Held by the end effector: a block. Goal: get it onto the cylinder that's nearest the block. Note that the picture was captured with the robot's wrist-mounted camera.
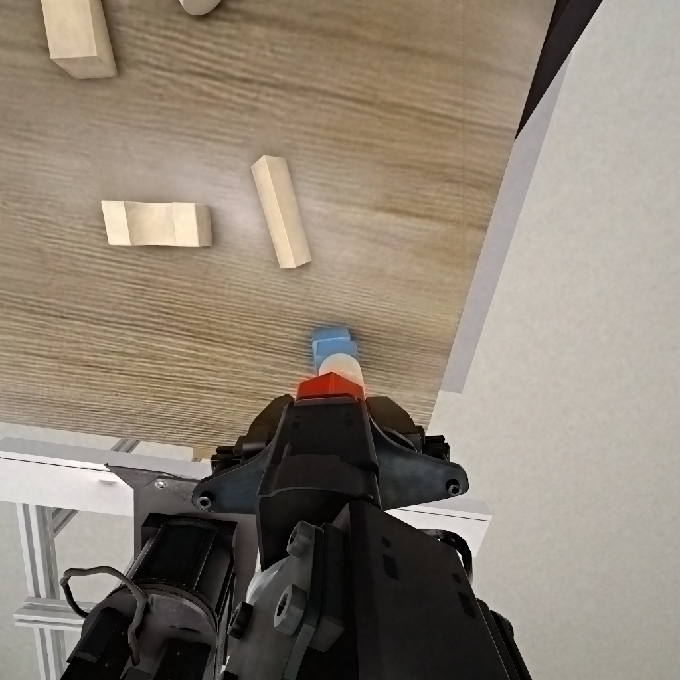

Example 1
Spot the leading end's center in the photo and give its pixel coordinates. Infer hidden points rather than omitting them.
[332, 401]
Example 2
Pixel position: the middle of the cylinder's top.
[341, 392]
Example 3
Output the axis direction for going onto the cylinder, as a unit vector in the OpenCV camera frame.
[-0.03, -0.31, 0.95]
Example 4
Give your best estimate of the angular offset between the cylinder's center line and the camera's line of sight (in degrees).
27
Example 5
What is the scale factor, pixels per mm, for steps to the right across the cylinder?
1.6
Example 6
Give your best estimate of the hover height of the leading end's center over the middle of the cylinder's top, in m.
0.002
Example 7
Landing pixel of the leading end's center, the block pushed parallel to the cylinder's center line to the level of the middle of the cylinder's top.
[332, 399]
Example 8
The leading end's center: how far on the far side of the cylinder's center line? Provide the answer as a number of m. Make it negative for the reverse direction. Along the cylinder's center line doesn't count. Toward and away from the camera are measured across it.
0.005
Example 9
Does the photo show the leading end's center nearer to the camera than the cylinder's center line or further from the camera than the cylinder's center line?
Further
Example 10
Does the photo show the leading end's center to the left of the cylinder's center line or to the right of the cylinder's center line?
Left
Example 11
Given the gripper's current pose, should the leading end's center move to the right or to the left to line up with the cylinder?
Right
